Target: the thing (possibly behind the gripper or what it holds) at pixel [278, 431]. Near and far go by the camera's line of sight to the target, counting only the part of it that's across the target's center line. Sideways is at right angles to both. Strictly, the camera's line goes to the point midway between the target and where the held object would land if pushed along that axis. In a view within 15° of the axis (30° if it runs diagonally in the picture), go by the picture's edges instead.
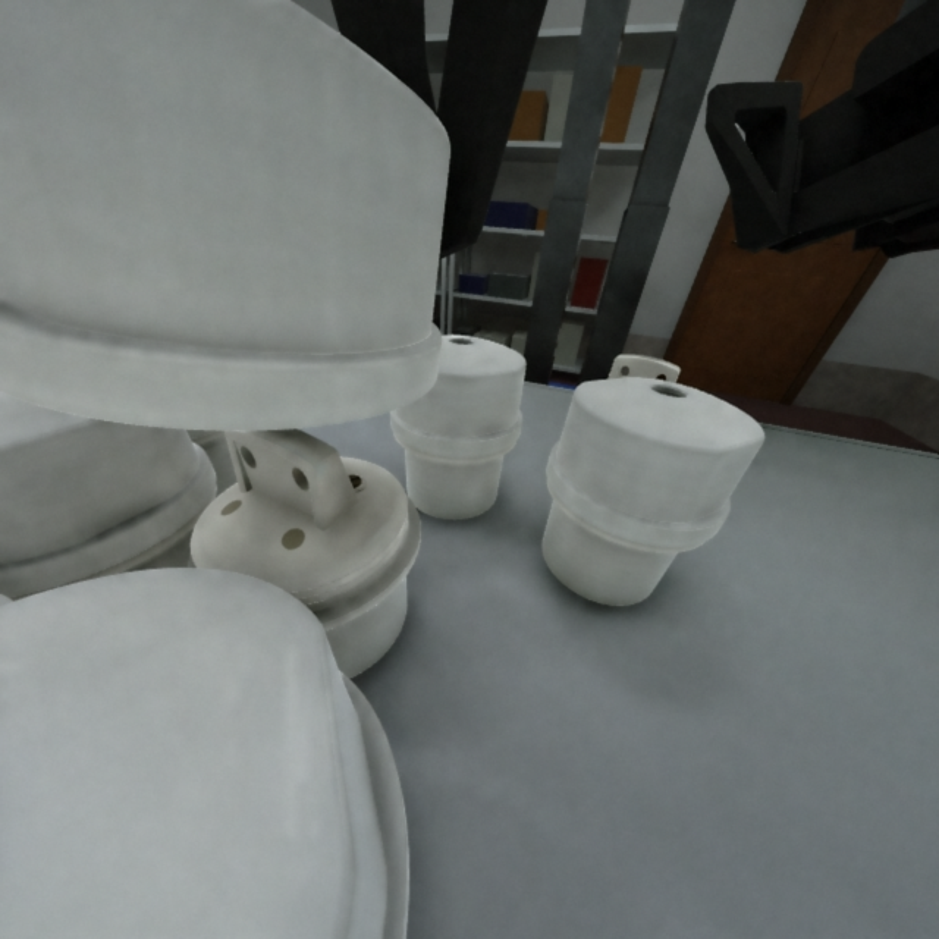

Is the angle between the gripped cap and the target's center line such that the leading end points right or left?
left

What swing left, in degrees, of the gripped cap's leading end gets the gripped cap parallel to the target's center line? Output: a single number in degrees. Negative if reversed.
-6

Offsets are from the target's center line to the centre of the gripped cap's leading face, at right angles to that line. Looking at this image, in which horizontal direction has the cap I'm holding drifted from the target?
To the right.

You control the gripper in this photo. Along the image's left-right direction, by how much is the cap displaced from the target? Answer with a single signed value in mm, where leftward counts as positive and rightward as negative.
-1.2 mm

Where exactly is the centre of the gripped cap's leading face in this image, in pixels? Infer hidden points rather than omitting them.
[263, 346]

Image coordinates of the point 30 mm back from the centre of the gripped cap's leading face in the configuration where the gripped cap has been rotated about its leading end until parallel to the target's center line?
[174, 13]

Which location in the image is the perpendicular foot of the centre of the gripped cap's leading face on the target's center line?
[251, 337]

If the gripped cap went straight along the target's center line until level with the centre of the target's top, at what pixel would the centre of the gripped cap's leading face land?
[289, 444]

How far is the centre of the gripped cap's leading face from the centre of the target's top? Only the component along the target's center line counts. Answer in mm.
16.5 mm

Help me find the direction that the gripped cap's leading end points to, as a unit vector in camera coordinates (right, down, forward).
[-0.20, 0.82, 0.54]

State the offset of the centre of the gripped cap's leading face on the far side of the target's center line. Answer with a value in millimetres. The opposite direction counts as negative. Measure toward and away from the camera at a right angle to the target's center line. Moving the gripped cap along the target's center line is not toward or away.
-5.6

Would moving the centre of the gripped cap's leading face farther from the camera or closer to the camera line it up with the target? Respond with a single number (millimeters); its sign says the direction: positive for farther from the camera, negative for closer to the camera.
5.6

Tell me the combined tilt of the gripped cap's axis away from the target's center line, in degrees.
7°
